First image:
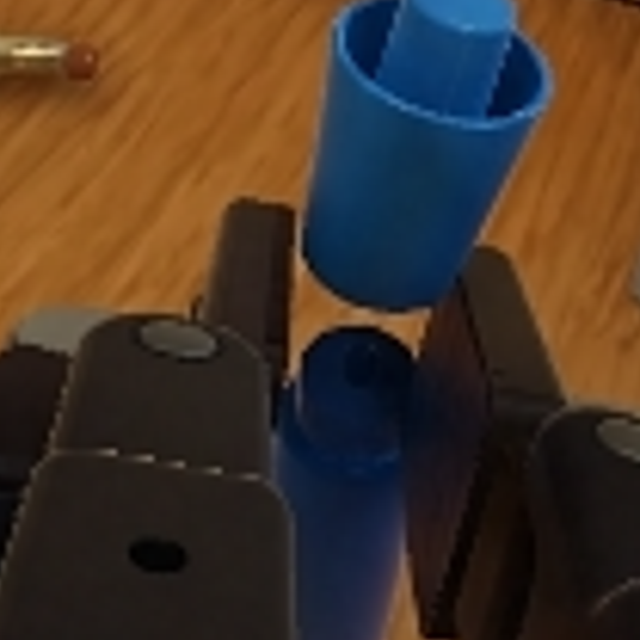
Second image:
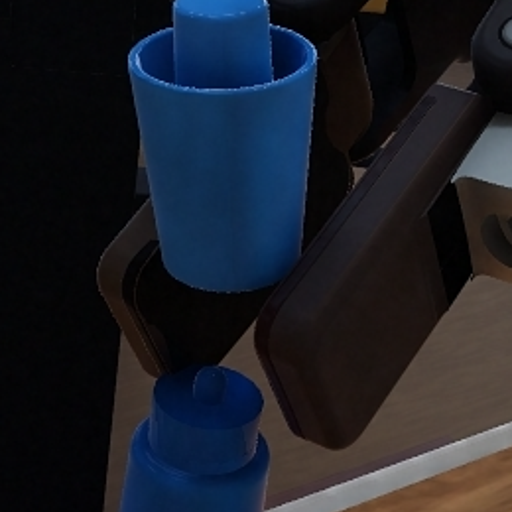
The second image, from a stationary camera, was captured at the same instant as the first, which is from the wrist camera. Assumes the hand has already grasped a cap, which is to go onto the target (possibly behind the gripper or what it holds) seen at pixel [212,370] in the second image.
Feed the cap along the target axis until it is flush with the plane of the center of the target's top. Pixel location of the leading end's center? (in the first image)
(362, 354)
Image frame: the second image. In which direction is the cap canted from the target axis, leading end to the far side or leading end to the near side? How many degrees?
far side, 1 degree
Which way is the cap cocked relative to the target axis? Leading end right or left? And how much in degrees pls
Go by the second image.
right, 10 degrees
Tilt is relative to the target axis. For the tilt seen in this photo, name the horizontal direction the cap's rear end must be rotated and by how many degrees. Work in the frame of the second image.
Right, 10°
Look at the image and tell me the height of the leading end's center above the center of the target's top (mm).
14.3 mm
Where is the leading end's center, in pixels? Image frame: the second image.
(231, 257)
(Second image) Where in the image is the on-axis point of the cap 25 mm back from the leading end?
(221, 24)
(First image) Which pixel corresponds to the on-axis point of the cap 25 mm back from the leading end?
(454, 23)
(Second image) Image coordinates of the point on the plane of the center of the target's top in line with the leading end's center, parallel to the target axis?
(215, 369)
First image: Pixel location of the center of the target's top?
(362, 351)
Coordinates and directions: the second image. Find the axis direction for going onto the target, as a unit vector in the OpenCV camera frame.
[-0.17, 0.81, 0.57]
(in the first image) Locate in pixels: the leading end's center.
(377, 258)
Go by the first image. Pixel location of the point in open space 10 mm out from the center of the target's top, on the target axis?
(373, 286)
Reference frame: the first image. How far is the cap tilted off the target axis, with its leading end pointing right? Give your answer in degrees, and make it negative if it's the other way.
-7
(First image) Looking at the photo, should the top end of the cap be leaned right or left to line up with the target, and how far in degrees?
Left, 7°
